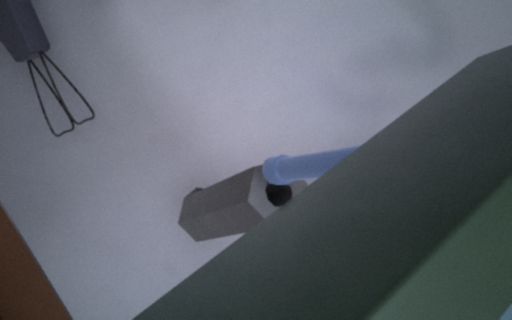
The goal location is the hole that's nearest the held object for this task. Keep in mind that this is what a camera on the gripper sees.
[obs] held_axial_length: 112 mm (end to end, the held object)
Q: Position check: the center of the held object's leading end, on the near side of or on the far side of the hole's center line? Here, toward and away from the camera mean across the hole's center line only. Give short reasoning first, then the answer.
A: Leading end at [273, 170], hole at [278, 192]
Gap along the axis ≈ 4.2 mm
Pushed straight in, it lands at [266, 173]
Its miss has a component of 5.4 px to the near side
Scale that way ≈ 3.32 px/mm
Offset = 5.4 / 3.32 = 1.6 mm
So: near side
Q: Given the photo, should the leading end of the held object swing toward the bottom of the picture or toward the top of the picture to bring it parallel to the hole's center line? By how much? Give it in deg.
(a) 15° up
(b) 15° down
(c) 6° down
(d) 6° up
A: c
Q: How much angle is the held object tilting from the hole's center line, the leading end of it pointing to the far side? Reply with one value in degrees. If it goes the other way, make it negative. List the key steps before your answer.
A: If it were straight, the held object would be seen about 29° from end-on
It's seen about 23° from end-on
Its rear end leans 29 - 23 = 6° to the near side, so its leading end points to the far side
So: 6
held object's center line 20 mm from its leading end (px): [308, 166]
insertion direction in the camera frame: [-0.42, 0.20, 0.89]
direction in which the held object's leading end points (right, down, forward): [-0.36, 0.07, 0.93]
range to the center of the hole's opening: 14.0 cm
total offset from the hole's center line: 6.0 mm
